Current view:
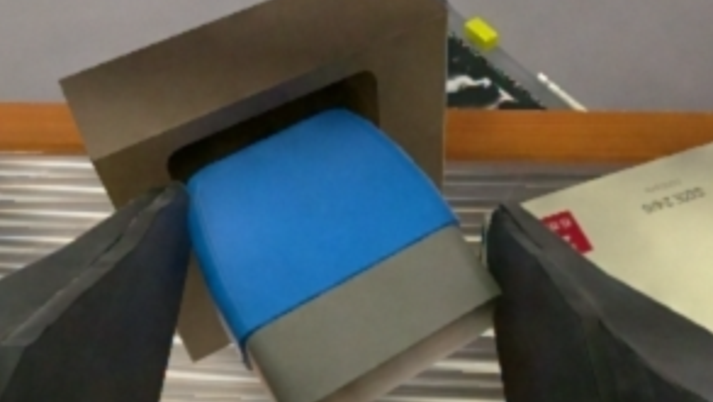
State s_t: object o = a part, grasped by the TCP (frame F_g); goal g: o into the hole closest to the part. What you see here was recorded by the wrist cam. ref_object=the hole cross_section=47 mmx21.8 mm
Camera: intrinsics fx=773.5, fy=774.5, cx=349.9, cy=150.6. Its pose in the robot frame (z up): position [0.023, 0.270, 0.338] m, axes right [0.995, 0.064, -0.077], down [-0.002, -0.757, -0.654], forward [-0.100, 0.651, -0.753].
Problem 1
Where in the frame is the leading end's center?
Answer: (267, 159)
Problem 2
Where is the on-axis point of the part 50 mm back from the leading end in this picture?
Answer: (397, 363)
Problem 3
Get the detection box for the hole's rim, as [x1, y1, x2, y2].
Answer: [161, 64, 380, 222]
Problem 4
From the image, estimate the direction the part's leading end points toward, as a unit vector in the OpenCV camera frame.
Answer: [-0.51, -0.72, 0.48]
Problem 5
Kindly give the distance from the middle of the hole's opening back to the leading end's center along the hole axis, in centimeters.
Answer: 0.2 cm
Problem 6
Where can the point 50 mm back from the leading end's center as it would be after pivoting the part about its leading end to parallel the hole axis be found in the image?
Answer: (387, 352)
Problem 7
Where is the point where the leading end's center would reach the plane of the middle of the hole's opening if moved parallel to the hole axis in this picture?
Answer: (264, 154)
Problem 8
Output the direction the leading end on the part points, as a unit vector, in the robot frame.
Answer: [-0.55, 0.82, 0.15]
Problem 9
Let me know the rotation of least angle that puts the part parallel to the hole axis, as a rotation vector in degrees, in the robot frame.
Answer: [-7, -5, -2]
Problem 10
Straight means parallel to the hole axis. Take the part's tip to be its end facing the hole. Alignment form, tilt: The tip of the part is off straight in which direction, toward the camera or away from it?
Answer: The tip is off straight by 9° toward the camera.
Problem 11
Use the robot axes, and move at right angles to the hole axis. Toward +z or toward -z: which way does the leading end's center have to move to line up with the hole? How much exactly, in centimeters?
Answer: +z, 0.1 cm
